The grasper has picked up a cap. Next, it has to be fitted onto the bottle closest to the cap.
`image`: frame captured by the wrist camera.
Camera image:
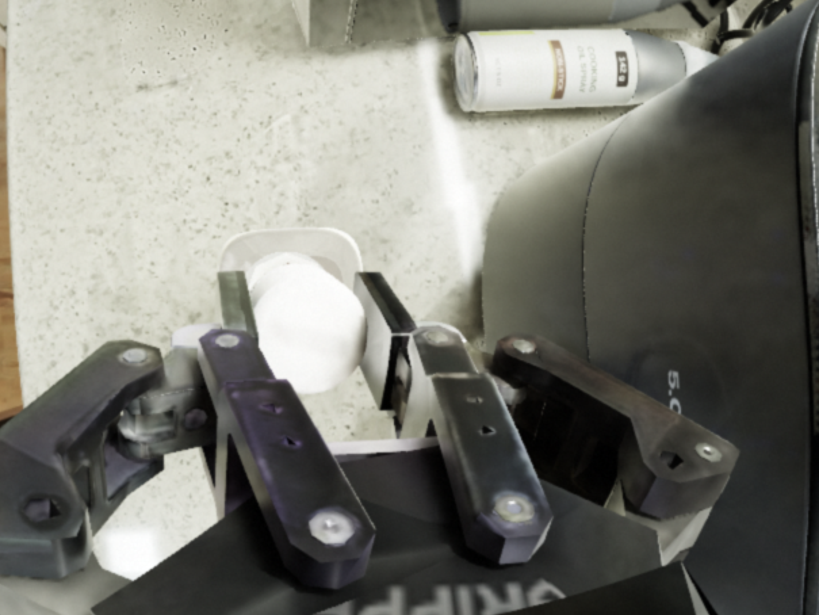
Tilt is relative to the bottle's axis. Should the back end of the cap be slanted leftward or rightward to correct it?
It should be slanted leftward.
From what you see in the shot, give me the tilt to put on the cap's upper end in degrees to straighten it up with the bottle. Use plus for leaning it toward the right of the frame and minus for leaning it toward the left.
-8°
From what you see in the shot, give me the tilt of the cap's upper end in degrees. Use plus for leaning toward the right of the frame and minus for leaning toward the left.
8°
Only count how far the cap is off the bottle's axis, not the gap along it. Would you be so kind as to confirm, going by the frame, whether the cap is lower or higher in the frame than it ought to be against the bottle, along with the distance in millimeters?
Lower, 6.9 mm
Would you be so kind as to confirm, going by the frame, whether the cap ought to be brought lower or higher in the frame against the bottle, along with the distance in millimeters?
Higher, 6.9 mm
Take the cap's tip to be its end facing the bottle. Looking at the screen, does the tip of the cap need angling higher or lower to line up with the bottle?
Lower
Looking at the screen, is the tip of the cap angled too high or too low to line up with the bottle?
Too high
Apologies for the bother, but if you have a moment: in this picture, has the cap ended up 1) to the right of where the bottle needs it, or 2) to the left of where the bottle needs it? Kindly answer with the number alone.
1
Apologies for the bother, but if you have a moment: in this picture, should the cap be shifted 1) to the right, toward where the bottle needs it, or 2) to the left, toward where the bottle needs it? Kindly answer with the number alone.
2
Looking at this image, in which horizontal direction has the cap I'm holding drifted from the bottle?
To the right.
